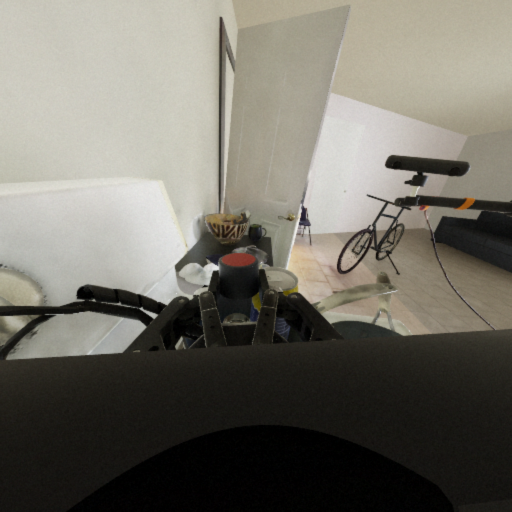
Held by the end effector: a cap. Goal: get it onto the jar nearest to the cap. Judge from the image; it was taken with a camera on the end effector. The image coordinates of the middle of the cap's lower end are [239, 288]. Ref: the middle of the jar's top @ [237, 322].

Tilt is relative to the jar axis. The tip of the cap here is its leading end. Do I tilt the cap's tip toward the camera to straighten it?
No.
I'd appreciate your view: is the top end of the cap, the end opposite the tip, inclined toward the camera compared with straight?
No
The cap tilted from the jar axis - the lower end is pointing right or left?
Right
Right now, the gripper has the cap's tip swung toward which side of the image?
Right
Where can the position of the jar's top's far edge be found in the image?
[237, 313]
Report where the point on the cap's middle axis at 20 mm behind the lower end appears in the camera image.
[239, 271]
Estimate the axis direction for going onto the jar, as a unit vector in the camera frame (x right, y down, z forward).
[-0.09, 0.90, 0.42]
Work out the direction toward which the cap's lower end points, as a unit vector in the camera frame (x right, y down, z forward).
[-0.02, 0.93, 0.37]
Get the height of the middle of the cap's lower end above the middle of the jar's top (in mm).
48.5 mm
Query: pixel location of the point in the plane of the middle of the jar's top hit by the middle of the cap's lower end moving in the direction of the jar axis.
[237, 321]
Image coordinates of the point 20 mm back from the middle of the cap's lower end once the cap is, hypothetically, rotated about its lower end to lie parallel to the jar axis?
[240, 271]
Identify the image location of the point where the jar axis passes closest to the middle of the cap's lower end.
[239, 288]
